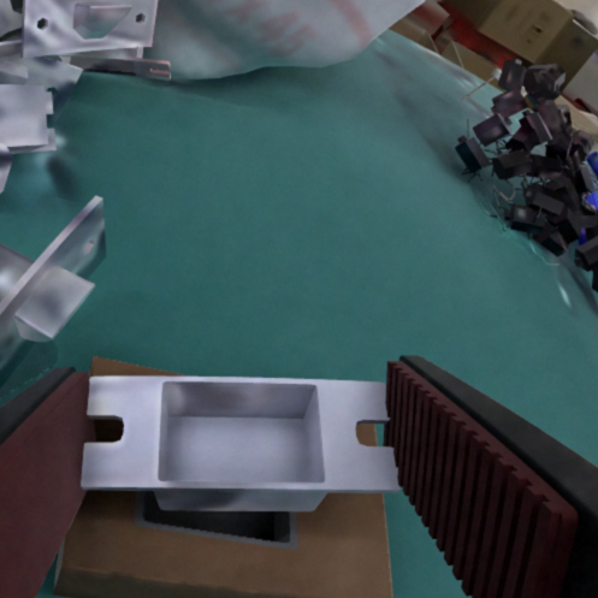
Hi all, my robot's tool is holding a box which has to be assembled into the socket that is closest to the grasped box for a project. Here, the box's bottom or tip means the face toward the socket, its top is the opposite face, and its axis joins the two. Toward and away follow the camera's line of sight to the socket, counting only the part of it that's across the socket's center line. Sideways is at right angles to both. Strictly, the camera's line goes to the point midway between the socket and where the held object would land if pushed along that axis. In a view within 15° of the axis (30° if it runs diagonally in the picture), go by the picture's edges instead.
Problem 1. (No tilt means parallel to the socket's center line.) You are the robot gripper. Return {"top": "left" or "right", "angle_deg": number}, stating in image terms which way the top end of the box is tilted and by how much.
{"top": "left", "angle_deg": 13}
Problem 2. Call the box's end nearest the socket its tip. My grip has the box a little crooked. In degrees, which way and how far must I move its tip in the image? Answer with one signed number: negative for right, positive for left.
13°
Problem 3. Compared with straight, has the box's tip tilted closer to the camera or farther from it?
Farther from the camera.
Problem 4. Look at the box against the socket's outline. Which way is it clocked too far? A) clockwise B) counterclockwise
B
